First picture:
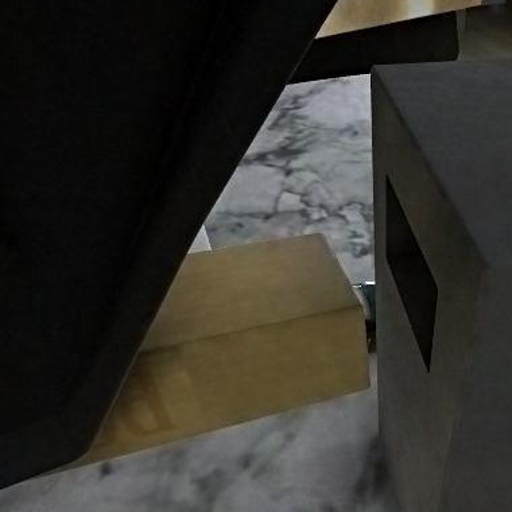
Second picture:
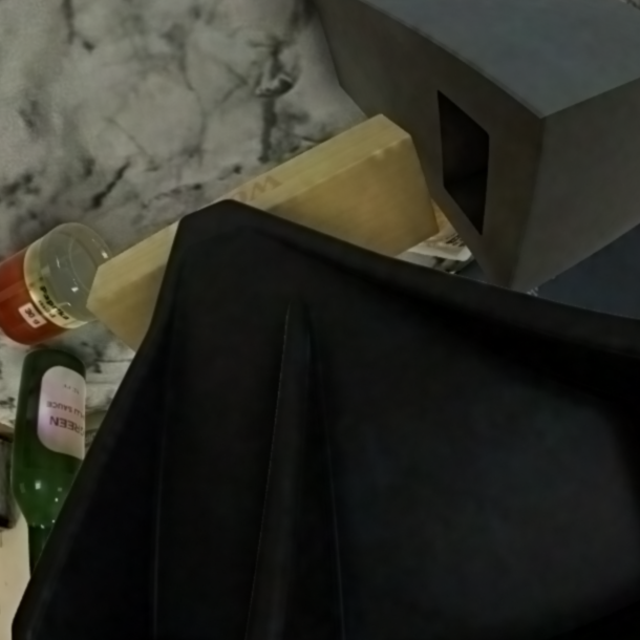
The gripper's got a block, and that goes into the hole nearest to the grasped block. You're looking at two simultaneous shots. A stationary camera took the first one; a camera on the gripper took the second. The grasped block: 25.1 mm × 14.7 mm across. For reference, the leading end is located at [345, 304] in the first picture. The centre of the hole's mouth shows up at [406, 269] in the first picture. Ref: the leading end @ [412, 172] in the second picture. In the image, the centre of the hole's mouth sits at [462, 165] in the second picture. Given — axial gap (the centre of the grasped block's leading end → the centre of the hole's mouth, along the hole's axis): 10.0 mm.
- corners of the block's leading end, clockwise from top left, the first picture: [322, 230], [364, 305], [372, 390], [332, 303]
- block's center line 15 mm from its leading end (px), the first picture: [245, 325]
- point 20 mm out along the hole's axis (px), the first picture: [274, 289]
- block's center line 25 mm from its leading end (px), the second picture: [309, 226]
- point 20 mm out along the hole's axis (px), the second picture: [378, 200]
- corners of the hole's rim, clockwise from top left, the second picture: [436, 88], [489, 134], [481, 237], [443, 186]
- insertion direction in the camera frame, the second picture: [0.92, -0.38, -0.11]
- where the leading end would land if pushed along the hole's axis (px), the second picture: [451, 156]
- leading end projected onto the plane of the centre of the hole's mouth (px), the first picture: [407, 294]

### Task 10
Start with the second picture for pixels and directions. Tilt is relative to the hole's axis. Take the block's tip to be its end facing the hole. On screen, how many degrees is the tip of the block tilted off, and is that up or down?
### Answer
5°, up

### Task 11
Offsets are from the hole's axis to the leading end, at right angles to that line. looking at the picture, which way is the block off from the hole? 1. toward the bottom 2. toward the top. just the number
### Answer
2

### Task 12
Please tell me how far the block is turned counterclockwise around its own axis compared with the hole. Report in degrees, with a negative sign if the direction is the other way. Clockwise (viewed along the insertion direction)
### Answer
13

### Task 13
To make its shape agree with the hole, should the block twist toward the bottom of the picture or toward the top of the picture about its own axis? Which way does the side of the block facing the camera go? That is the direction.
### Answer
down

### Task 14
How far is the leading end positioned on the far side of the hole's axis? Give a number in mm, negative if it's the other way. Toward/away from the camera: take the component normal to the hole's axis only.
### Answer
3.7

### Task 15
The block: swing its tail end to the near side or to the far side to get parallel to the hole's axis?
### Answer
near side

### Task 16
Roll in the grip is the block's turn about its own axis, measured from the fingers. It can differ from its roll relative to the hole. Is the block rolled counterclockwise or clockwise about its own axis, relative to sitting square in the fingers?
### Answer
counterclockwise
